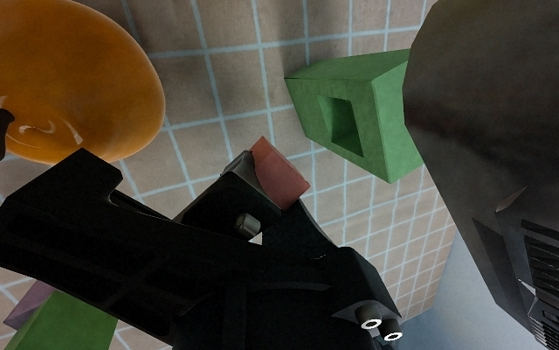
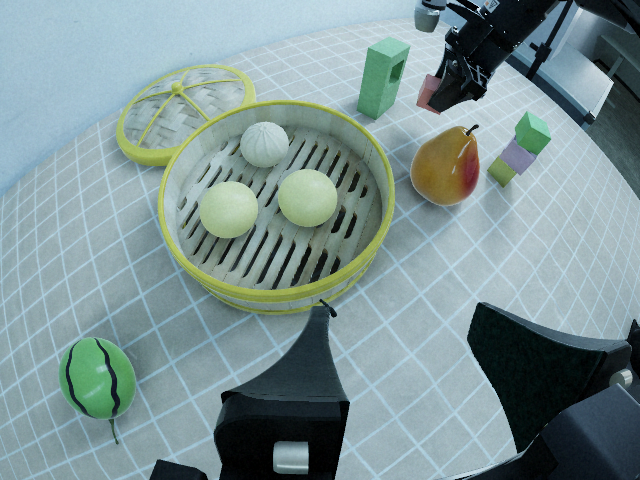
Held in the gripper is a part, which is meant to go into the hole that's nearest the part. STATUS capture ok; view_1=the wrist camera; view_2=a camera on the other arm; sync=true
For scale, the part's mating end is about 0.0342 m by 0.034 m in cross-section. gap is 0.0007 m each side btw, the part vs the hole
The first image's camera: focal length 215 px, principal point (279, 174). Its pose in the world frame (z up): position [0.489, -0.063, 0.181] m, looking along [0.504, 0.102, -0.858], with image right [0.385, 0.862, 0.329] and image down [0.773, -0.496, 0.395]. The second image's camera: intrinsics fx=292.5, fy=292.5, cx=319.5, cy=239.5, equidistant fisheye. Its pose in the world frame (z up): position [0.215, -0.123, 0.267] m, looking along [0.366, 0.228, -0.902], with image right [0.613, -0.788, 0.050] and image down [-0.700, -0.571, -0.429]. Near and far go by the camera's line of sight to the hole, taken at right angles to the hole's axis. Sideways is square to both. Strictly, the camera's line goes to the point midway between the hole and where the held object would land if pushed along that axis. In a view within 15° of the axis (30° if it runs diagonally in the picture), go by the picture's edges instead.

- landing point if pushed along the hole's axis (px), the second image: (396, 76)
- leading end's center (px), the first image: (285, 159)
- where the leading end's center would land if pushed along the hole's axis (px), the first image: (335, 130)

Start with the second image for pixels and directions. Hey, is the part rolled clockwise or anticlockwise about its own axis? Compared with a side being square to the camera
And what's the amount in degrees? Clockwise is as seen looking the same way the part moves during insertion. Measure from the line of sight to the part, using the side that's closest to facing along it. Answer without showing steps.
anticlockwise, 35.6 degrees
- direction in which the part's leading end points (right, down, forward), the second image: [-0.94, -0.34, 0.04]
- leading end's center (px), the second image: (421, 89)

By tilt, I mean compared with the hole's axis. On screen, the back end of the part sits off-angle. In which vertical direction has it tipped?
Up

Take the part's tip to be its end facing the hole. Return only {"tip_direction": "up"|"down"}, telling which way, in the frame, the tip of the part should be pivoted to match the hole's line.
{"tip_direction": "up"}
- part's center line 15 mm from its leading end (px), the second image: (432, 93)
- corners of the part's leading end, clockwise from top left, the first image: (262, 134), (295, 166), (311, 186), (273, 149)

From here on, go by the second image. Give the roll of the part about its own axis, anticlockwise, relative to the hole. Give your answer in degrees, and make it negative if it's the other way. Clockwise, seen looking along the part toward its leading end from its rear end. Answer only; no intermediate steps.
4.3

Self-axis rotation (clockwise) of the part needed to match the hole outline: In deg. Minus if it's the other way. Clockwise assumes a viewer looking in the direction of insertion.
4.3
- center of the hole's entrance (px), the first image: (339, 125)
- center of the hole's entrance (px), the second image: (395, 73)

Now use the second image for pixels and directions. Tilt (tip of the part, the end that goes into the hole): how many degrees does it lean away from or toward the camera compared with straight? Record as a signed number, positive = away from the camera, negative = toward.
-18.3°

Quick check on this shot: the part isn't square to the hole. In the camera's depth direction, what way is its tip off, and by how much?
Toward the camera, 18.3°

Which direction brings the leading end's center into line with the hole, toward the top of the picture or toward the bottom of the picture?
up

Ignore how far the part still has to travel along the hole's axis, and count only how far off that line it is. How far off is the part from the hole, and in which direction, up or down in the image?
2.9 mm down

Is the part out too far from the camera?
Yes

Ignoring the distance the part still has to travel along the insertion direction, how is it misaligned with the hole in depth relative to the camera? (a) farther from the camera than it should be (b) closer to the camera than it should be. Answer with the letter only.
a
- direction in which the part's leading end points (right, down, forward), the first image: [0.71, -0.69, -0.12]
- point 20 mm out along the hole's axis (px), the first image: (311, 140)
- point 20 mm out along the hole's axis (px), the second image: (409, 80)
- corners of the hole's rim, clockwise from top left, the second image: (392, 67), (404, 58), (398, 79), (386, 89)
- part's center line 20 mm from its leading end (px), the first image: (263, 180)
